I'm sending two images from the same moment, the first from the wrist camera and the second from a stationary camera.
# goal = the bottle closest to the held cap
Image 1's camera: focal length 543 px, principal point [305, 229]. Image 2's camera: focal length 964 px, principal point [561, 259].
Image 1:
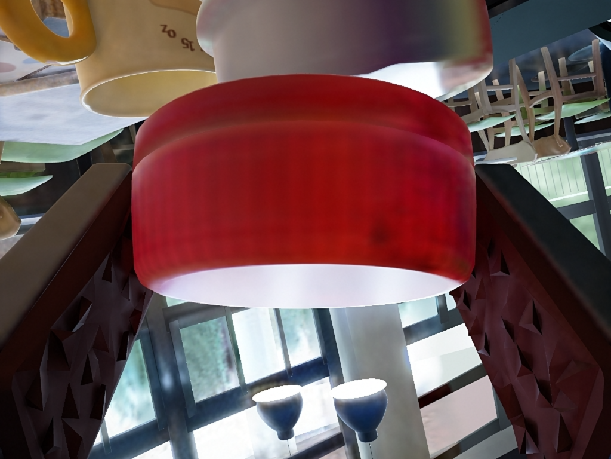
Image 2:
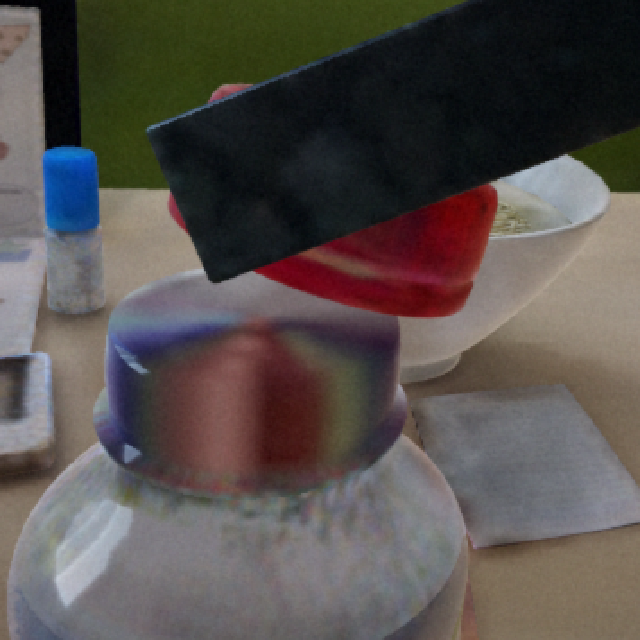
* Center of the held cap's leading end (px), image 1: [303, 157]
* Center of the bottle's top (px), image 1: [359, 103]
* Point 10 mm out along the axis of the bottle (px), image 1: [374, 175]
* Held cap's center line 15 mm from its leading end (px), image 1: [304, 273]
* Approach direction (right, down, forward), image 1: [-0.21, -0.98, 0.01]
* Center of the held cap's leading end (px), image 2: [321, 253]
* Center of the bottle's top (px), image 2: [260, 317]
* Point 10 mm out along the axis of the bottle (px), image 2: [262, 245]
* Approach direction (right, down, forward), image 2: [-0.14, 0.92, 0.36]
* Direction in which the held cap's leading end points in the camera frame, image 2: [-0.38, 0.91, 0.16]
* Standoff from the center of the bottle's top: 6.3 mm
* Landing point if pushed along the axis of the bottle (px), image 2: [319, 295]
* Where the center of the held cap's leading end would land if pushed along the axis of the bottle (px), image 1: [293, 108]
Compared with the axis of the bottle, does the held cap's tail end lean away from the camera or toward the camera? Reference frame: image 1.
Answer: Toward
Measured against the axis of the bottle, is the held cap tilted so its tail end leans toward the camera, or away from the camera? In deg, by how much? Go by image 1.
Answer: Toward, 15°
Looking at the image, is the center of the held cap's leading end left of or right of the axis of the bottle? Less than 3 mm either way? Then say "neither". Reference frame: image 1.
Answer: Left
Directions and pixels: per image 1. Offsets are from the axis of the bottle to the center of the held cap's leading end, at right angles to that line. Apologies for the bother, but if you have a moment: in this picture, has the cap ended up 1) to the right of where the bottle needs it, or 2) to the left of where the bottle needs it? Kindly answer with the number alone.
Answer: 2
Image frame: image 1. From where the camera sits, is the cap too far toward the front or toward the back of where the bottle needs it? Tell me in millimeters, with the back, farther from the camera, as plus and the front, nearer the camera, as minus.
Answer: -6.0 mm
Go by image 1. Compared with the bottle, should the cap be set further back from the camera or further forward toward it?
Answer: Further back
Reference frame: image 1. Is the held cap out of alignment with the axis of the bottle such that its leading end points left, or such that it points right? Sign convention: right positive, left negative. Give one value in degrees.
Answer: 10
